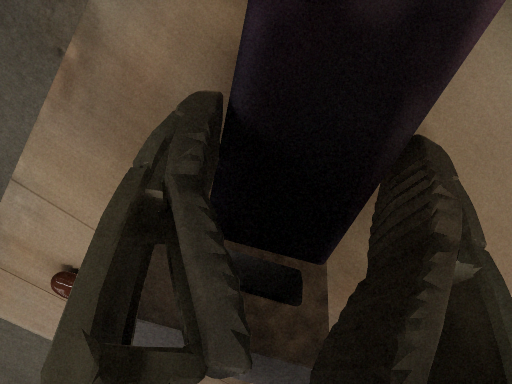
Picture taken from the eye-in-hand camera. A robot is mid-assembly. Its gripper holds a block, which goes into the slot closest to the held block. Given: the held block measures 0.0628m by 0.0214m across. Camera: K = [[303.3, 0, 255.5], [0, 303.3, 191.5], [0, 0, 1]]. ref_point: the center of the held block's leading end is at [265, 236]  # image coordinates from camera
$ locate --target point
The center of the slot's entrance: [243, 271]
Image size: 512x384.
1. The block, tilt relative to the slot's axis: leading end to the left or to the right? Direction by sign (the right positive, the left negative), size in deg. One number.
0
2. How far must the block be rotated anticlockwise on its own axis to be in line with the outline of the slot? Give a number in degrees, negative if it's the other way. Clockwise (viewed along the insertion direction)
-1
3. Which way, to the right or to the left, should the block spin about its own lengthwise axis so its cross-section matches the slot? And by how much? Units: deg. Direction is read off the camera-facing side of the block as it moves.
Left, 1°
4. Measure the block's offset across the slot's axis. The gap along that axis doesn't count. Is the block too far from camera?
Yes
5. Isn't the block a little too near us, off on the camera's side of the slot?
No
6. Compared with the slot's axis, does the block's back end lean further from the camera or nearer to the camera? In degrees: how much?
Nearer, 1°
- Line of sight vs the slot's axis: 36°
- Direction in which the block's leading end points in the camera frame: [-0.24, 0.71, 0.66]
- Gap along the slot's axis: 15.4 mm
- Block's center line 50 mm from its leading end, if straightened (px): [298, 160]
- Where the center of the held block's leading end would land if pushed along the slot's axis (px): [258, 254]
